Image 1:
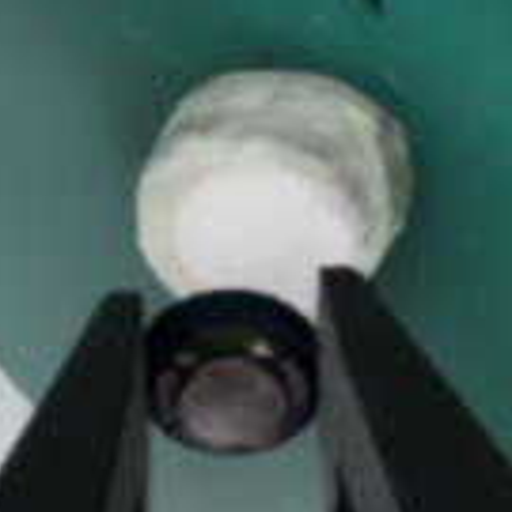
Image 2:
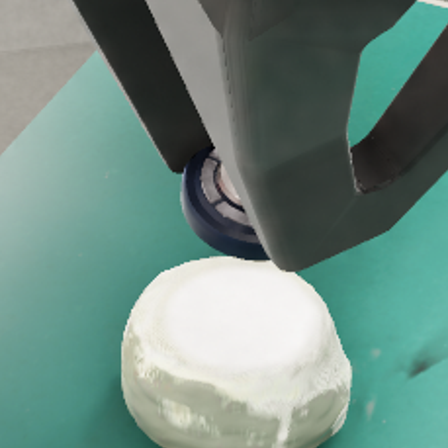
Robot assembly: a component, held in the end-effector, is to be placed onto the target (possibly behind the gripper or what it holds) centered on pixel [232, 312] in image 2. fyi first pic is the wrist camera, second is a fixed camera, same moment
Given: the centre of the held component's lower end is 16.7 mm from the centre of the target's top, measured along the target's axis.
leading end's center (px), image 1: (230,361)
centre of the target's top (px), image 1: (253,251)
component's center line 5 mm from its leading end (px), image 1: (232,406)
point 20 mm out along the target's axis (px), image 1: (208,404)
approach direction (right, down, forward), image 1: [0.25, -0.43, 0.87]
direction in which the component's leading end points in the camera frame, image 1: [0.02, -0.44, 0.90]
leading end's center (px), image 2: (254,203)
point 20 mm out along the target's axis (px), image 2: (234,178)
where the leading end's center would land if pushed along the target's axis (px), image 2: (251,313)
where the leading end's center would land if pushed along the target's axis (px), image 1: (266,237)

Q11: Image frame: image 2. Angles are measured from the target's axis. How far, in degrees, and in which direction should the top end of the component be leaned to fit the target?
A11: 7° to the left

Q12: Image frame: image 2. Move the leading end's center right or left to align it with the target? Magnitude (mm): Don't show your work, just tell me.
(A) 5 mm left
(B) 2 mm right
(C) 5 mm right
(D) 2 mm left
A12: D

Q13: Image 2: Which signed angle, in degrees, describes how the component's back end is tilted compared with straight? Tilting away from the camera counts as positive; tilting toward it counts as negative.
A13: -11°

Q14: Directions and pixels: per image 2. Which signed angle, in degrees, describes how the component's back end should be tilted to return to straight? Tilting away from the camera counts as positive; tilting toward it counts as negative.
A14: +11°

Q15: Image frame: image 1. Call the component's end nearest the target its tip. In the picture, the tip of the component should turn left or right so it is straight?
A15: right

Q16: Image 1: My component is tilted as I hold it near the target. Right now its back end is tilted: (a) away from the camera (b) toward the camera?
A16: b

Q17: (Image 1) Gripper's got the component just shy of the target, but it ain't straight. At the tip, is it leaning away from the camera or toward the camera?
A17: Away
